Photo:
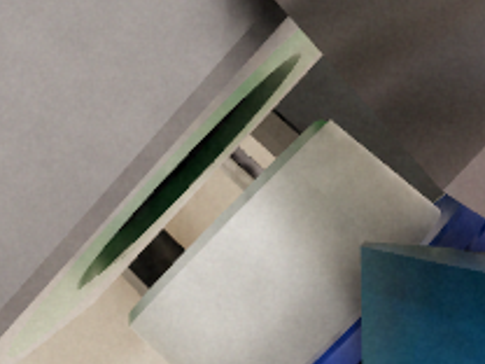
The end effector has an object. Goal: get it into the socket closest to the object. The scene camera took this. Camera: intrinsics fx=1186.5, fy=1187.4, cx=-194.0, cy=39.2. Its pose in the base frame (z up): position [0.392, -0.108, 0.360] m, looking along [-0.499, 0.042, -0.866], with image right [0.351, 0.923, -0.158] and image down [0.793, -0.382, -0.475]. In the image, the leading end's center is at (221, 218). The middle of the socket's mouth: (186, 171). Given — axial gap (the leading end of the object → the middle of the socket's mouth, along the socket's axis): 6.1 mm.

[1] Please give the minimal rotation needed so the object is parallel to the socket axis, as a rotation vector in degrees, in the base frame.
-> [0, 0, 0]

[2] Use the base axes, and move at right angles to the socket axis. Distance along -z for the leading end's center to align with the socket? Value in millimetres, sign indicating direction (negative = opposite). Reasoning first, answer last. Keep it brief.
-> Move down in the image ≈ -1.4 mm, along [0.30, -0.89, -0.36]
Move farther from the camera ≈ -2.1 mm, along [-0.22, 0.30, -0.93]
z: -1.4 × -0.36 + -2.1 × -0.93 = 2.5 mm
Final answer: -2.5

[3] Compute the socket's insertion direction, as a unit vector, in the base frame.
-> [-0.93, -0.36, 0.11]

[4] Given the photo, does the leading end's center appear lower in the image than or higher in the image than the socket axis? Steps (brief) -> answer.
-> Leading end at (221, 218), socket at (186, 171)
Gap along the axis ≈ 6.1 mm
Pushed straight in, it lands at (179, 181)
Its miss has a component of 12.4 px down in the image
Scale that way ≈ 8.88 px/mm
Offset = 12.4 / 8.88 = 1.4 mm
Final answer: Lower

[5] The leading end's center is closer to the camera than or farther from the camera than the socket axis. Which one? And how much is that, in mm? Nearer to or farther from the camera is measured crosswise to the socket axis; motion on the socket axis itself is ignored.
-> Can't tell exactly from this view: probably between 12.0 mm closer and 6.0 mm farther. I'd look again from closer, or from another side.
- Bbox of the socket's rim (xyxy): [80, 55, 295, 282]
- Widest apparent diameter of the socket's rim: 310 px
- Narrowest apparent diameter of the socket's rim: 21 px
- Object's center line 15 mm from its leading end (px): (331, 317)
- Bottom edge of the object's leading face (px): (123, 320)
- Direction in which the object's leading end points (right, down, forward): [-0.67, -0.65, 0.36]
